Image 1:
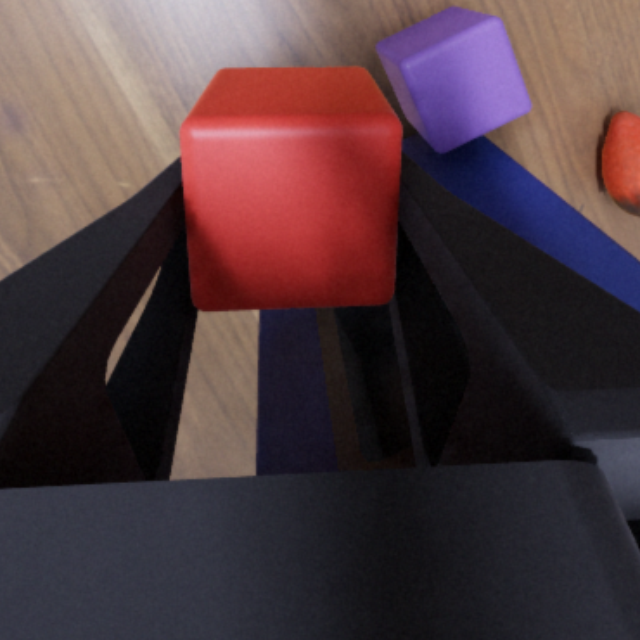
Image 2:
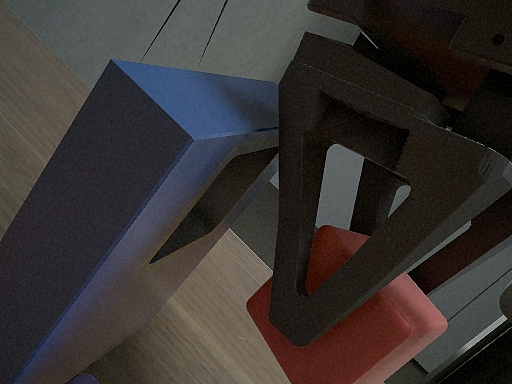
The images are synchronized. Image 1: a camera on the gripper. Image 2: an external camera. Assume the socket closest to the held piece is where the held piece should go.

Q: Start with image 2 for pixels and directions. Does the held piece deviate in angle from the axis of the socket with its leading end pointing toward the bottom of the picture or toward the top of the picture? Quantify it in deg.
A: 10° up

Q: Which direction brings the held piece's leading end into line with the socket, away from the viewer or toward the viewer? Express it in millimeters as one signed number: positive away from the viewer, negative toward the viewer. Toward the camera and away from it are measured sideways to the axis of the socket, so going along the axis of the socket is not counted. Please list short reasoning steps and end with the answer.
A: Image 2: leading end at (311, 267), socket at (220, 200)
Image 1: leading end at (294, 249), socket at (424, 332)
Let g be the gap along the axis, d the offset away from image 2's camera, and s the offset downward in image 2
s ≈ -5.3 mm
In image 2 it looks 39.8 mm out along the axis: 0.98 g + 0.2 d = 39.8
In image 1 it looks -19.8 mm across the axis (right is positive): -0.89 d + 0.45 s = -19.8
Solving: g = 36.6 mm, d = 19.6 mm
Final answer: -19.6

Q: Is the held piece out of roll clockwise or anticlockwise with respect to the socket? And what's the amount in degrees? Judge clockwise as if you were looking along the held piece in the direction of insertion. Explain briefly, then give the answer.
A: Across its leading end, its midline runs from (274, 303) to (350, 228)
Matched to the socket, that would run from (276, 303) to (348, 228)
So it's rolled about 4° clockwise
Final answer: 4° clockwise

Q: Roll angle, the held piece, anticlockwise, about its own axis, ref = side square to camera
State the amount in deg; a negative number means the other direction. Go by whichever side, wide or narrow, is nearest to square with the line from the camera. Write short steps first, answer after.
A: Across its leading end, its midline runs from (274, 303) to (350, 228)
Square to the camera, that would run from (265, 300) to (356, 233)
So it's rolled about 22° anticlockwise
Final answer: 22

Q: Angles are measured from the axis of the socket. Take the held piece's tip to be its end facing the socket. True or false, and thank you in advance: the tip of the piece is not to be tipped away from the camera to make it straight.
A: True

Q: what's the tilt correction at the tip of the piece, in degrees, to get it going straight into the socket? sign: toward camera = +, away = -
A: +23°

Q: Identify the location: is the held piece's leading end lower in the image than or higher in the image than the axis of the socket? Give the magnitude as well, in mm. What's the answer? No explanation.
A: 5.3 mm higher
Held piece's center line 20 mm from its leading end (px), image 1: (293, 174)
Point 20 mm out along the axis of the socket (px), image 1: (395, 274)
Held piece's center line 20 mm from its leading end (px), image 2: (344, 312)
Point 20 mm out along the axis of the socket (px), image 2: (264, 243)
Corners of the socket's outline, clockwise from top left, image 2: (233, 156), (285, 144), (212, 231), (145, 266)
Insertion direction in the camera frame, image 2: [-0.71, -0.68, 0.16]
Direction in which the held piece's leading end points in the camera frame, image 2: [-0.50, -0.68, 0.53]
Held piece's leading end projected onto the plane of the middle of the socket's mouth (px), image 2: (239, 197)
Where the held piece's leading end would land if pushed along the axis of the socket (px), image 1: (352, 354)

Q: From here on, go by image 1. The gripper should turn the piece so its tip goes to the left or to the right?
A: So the tip goes to the right.

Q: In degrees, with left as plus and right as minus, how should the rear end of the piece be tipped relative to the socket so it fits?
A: +24°
